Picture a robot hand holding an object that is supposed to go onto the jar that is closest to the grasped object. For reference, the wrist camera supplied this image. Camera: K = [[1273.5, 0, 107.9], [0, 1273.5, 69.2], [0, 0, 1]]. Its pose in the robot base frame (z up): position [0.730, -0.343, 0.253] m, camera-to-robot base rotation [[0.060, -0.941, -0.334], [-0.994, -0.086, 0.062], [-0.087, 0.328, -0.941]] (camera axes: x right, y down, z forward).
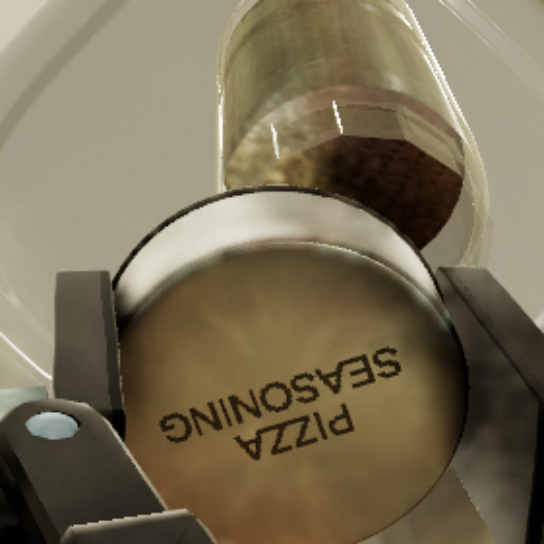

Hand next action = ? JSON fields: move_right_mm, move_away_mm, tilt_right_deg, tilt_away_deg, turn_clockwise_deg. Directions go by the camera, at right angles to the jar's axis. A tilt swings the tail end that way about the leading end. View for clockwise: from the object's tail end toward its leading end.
{"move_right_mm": 13.4, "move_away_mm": -0.5, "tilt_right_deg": -5, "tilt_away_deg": 1, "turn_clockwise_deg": 0}
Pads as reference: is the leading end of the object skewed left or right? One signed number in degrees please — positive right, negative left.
4
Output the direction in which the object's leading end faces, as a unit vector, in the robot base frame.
[-0.03, 0.08, -1.00]
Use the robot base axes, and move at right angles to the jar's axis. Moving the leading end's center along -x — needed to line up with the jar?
no
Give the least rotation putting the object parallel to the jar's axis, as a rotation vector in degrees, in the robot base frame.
[-4, -2, 0]
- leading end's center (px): (271,343)
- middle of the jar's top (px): (359,247)
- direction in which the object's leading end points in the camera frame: [0.01, -0.31, 0.95]
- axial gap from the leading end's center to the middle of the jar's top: 22 mm
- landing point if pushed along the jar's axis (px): (266,261)
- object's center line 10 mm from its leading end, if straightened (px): (274,387)
